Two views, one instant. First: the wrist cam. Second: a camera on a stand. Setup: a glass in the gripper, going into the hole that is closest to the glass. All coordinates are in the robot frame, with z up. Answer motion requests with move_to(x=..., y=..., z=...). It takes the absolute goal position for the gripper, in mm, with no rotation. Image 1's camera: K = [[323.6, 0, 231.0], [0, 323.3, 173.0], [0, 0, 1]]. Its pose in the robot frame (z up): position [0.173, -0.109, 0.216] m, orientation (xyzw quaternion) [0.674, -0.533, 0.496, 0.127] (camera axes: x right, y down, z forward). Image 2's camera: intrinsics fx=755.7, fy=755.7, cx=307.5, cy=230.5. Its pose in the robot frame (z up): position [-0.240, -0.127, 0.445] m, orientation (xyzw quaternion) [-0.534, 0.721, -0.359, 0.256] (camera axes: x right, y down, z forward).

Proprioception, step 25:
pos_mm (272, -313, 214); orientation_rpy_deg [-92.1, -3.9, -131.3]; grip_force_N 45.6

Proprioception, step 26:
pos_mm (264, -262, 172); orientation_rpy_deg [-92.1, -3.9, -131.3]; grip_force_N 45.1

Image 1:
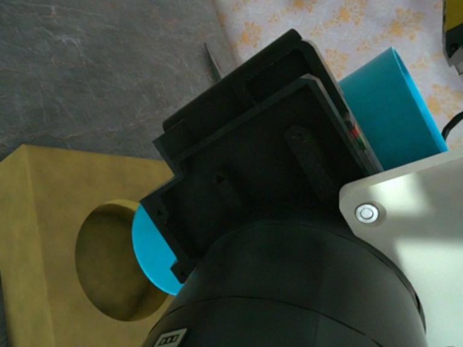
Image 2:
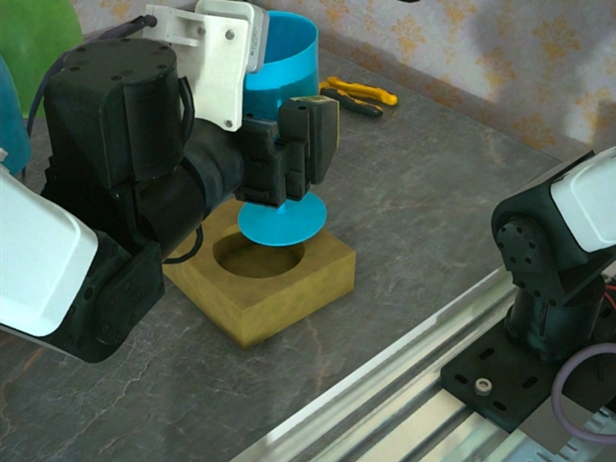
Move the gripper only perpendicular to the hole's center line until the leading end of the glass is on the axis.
move_to(x=250, y=-238, z=172)

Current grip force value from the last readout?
45.1 N

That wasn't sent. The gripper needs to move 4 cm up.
move_to(x=264, y=-262, z=212)
